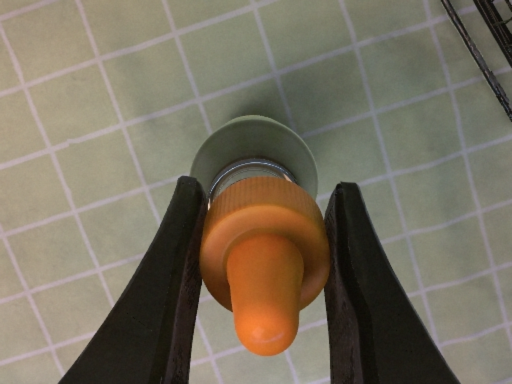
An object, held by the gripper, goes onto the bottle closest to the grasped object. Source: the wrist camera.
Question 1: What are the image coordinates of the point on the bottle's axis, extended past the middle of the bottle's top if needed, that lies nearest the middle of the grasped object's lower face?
[256, 232]

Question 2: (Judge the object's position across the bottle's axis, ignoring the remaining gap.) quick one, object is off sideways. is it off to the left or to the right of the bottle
to the right

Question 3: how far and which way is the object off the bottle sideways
2.1 mm right

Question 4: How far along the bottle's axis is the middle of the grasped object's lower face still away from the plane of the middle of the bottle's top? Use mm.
Unclear when looking along the axis: roughly 23 to 39 mm. A side view would settle it.

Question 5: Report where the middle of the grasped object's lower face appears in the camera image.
[264, 232]

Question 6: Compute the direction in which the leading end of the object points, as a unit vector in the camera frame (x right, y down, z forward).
[0.00, -0.34, 0.94]

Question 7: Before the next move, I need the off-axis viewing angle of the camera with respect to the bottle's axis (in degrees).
12

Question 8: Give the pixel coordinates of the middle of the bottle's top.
[254, 209]

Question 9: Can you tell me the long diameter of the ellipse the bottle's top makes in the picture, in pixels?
81

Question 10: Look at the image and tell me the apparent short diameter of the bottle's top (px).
79

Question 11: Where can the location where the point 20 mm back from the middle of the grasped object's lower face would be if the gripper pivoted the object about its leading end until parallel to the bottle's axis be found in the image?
[266, 255]

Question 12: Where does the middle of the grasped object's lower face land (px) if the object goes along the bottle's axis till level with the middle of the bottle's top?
[261, 209]

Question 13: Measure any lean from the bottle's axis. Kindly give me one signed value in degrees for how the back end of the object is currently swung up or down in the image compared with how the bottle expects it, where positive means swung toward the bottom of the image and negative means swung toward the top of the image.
+10°

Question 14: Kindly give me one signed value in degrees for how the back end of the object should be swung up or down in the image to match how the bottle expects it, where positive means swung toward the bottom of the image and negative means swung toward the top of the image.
-10°

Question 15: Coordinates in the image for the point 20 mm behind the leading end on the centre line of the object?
[265, 270]

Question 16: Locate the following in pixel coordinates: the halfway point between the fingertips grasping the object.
[265, 201]
